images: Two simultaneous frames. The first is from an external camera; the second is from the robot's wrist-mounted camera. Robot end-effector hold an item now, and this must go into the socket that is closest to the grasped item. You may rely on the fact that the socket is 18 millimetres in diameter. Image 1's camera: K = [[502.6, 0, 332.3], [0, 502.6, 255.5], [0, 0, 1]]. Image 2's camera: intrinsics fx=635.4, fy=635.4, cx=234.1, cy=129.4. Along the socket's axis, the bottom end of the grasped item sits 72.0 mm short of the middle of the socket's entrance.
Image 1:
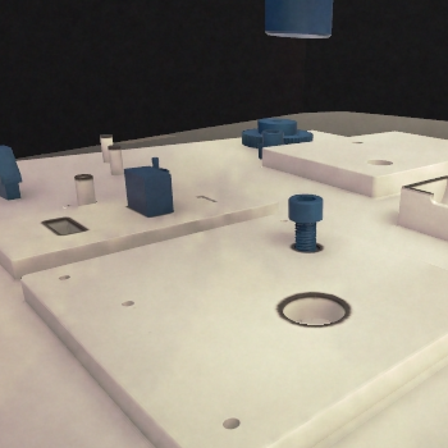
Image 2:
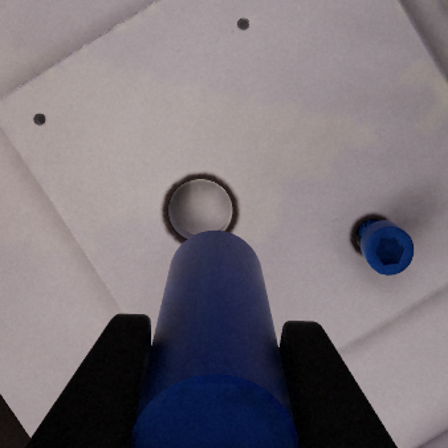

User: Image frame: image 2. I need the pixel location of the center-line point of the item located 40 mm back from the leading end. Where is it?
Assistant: (216, 405)
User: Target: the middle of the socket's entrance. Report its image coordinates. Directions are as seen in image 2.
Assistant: (200, 211)
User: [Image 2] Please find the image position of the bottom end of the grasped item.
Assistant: (215, 275)
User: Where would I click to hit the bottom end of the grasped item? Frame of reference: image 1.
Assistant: (298, 36)
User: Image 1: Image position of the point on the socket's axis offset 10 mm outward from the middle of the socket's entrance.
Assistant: (315, 277)
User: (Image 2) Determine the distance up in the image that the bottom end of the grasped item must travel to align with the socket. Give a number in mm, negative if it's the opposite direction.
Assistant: -4.8
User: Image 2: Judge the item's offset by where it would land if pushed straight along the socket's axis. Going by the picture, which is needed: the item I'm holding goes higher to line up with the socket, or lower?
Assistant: lower
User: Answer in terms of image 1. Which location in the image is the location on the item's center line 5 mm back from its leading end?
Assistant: (299, 14)
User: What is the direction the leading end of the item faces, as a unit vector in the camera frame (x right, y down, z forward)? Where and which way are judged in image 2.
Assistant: [-0.03, -0.11, 0.99]
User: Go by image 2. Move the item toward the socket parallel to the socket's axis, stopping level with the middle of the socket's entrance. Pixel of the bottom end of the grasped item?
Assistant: (216, 194)
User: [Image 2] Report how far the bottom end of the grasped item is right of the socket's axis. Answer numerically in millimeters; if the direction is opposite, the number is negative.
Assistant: +4.4
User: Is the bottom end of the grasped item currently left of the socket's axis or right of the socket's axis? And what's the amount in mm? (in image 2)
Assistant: right, 4.4 mm
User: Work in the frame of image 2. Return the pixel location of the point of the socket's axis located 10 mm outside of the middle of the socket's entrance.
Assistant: (199, 219)
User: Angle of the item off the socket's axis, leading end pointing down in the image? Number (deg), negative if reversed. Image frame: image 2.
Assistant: -1
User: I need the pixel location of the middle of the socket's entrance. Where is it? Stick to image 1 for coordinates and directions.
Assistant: (314, 308)
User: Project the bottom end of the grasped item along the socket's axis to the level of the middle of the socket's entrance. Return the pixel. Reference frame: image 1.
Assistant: (295, 303)
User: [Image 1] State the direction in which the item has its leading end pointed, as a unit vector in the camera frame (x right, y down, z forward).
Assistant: [-0.06, 0.93, 0.37]
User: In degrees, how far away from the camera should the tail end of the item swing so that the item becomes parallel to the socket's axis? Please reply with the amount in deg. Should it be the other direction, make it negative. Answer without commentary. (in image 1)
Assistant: 0
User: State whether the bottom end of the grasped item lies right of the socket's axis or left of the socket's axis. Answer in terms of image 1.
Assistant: left
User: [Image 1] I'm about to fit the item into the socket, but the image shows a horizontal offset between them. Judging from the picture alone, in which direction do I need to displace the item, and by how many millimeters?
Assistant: Right, 5.5 mm.
